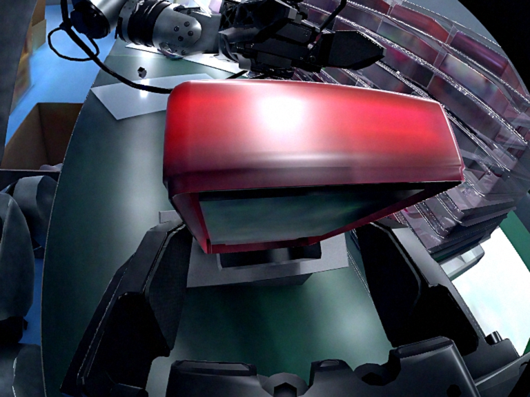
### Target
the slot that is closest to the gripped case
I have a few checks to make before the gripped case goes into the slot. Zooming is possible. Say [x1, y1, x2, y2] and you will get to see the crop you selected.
[120, 70, 360, 310]
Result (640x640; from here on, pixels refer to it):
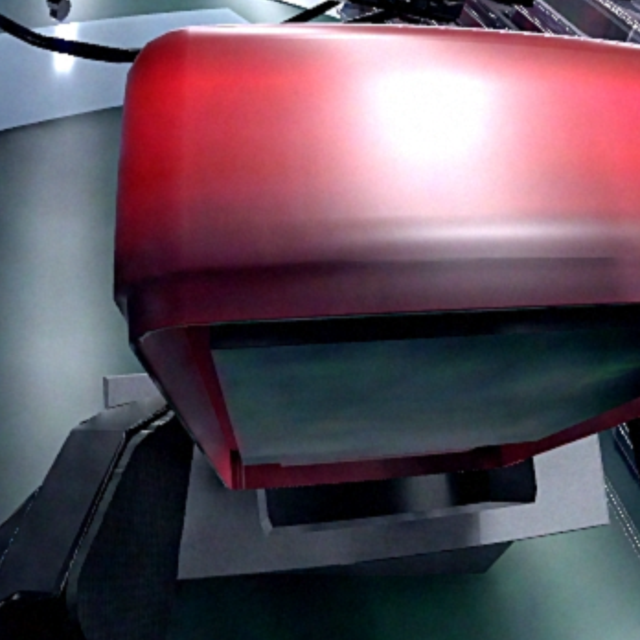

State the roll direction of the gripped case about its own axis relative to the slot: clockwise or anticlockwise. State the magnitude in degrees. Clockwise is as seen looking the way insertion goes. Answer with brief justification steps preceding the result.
Across its leading end, its midline runs from x=359, y=389 to x=368, y=480
Matched to the slot, that would run from x=358, y=389 to x=369, y=480
So it's rolled about 1° clockwise
So: clockwise, 1°

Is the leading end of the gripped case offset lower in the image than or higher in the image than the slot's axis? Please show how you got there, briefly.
Leading end at x=364, y=434, slot at x=398, y=472
Gap along the axis ≈ 4.6 mm
Pushed straight in, it lands at x=362, y=436
Its miss has a component of 35.4 px toward the top of the picture
Scale that way ≈ 4.65 px/mm
Offset = 35.4 / 4.65 = 7.6 mm
So: higher

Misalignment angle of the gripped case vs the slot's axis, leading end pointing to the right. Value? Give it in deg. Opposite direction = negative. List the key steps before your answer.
Leading end at x=364, y=434
50 mm back along its center line: x=411, y=381
If it were straight, that would be at x=397, y=405
The difference has a component of 14.2 px to the right
At about 7.07 px/mm, that's 14.2 / 7.07 = 2.0 mm
Its back end leans asin(2.0 / 50) = 2° that way, so its leading end points to the left
So: -2

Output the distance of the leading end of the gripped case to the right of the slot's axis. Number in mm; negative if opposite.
-7.8

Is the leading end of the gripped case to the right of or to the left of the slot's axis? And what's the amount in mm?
left, 7.8 mm

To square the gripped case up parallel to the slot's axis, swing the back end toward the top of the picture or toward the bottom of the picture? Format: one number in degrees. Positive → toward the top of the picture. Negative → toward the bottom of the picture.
-4

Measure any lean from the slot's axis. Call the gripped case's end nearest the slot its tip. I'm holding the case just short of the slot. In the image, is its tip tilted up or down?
Down
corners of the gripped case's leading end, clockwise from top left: x=224, y=398, x=487, y=380, x=499, y=468, x=230, y=491
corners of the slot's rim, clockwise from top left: x=251, y=437, x=526, y=408, x=538, y=502, x=261, y=536
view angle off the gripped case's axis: 12°
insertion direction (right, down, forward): [-0.12, 0.21, 0.97]
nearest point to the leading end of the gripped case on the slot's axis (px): x=401, y=471
